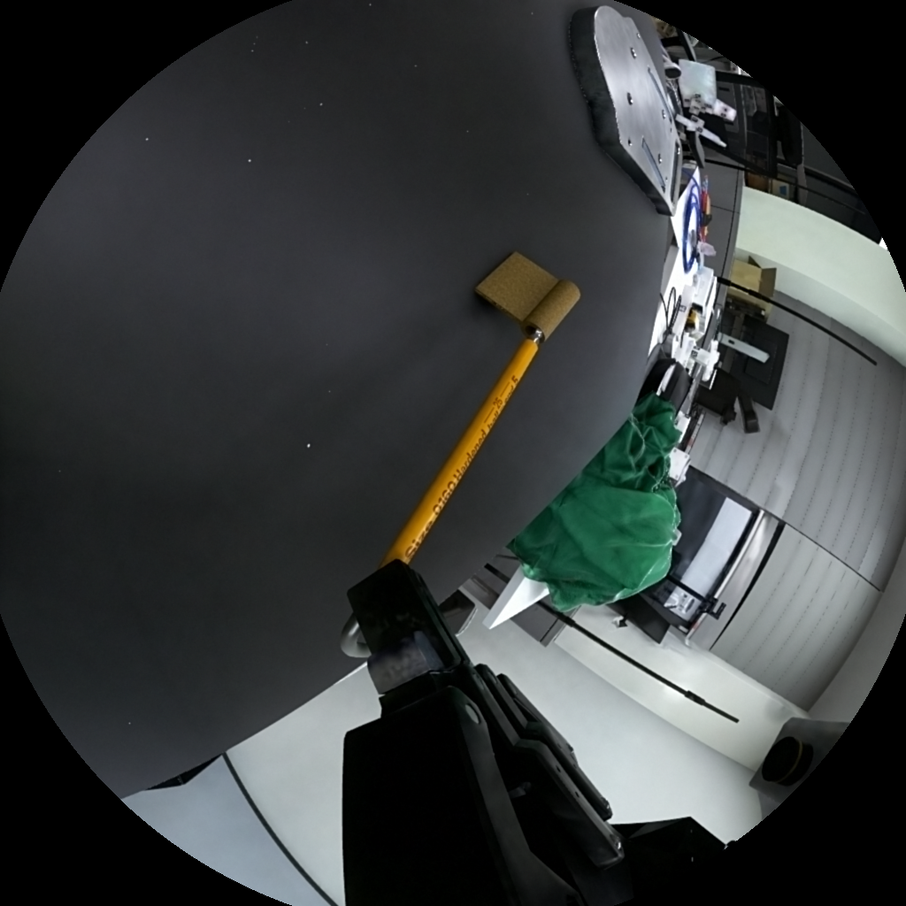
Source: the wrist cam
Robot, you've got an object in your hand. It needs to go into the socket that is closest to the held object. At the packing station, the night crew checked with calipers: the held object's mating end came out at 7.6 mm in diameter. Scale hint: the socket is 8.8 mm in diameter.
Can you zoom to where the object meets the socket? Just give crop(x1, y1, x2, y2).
crop(480, 280, 580, 380)
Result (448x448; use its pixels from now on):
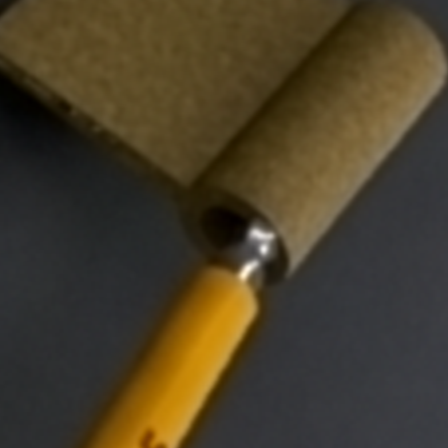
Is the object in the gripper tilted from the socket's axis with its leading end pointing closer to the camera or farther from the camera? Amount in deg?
farther, 13°
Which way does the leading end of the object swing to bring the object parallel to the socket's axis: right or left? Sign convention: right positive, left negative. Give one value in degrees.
6
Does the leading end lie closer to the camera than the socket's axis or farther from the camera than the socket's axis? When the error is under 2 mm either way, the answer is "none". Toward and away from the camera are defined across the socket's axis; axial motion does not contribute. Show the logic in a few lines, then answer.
Leading end at [261, 232], socket at [232, 236]
Gap along the axis ≈ 3.0 mm
Pushed straight in, it lands at [275, 215]
Its miss has a component of 43.9 px closer to the camera
Scale that way ≈ 4.98 px/mm
Offset = 43.9 / 4.98 = 8.8 mm
Answer: closer
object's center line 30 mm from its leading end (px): [150, 413]
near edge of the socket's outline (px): [246, 220]
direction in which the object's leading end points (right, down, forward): [0.50, -0.79, 0.36]
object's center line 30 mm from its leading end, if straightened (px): [102, 422]
